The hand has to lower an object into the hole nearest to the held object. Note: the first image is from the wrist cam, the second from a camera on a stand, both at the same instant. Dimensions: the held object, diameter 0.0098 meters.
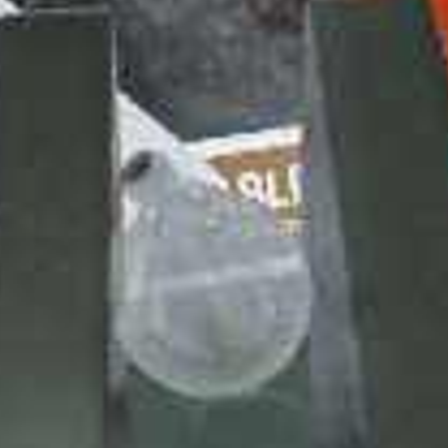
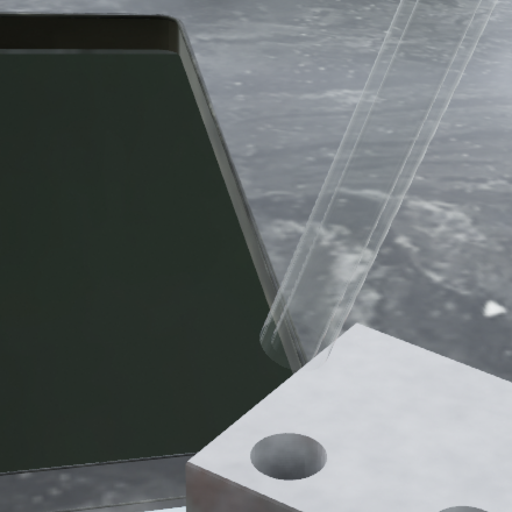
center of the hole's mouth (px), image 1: (148, 178)
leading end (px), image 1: (173, 202)
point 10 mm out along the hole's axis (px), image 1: (161, 189)
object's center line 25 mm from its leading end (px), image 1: (175, 205)
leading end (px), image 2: (294, 345)
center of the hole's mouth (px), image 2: (288, 456)
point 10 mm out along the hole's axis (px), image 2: (291, 401)
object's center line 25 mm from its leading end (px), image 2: (353, 212)
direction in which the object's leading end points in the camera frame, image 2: [-0.42, 0.67, 0.61]
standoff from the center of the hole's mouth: 19.6 mm
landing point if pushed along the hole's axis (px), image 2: (289, 455)
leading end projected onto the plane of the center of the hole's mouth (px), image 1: (148, 179)
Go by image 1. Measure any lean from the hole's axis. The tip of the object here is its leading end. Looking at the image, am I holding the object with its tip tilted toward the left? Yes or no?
No
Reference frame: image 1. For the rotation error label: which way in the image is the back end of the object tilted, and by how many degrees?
Left, 14°
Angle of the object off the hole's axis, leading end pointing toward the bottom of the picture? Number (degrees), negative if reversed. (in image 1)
12
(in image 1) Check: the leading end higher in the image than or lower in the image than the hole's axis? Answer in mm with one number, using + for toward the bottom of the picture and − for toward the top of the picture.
0.2
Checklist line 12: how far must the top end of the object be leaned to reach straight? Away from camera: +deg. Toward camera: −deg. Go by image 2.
10°
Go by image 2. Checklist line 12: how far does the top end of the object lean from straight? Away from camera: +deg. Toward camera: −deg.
-10°
